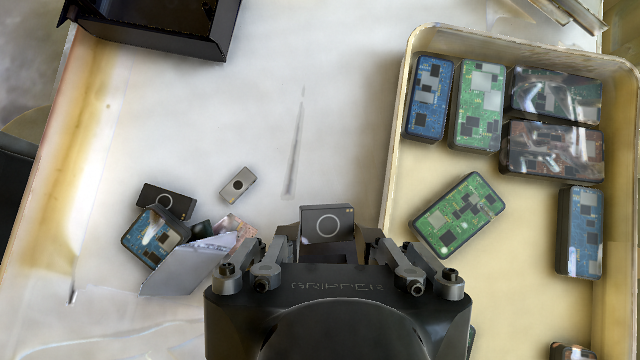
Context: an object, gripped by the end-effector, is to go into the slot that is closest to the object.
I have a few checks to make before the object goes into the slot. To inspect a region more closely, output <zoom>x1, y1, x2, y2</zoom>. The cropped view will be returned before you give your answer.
<zoom>250, 170, 380, 300</zoom>
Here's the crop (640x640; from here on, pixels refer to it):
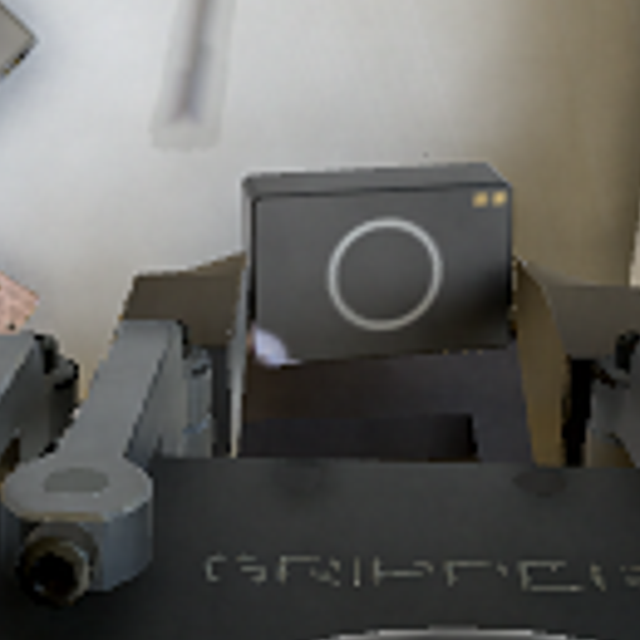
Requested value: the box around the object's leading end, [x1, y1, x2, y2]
[241, 321, 512, 368]
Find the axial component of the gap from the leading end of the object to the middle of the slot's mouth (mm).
11 mm
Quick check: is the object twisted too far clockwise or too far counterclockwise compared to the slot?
counterclockwise
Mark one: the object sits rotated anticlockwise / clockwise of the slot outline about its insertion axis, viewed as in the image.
anticlockwise
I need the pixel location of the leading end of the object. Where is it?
[376, 344]
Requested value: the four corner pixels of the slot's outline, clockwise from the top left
[208, 422], [471, 414], [478, 455], [203, 464]
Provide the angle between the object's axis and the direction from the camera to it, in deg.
69°
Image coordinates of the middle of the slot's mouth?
[340, 438]
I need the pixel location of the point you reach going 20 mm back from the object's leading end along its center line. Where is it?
[376, 205]
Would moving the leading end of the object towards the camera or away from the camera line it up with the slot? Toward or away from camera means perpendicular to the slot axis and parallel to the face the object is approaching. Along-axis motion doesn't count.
towards
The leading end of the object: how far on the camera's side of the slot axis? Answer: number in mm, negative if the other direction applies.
-7
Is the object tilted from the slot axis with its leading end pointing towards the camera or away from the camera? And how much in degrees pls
towards, 4°
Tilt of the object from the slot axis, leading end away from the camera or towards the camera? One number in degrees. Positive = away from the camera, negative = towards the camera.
-4
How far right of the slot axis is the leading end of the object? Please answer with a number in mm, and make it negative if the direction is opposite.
5
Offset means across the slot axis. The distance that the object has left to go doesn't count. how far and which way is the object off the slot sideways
5 mm right
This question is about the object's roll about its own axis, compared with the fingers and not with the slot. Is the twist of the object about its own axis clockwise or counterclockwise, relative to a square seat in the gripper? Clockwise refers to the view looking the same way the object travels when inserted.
counterclockwise
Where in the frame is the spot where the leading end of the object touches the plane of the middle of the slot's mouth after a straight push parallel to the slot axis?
[377, 414]
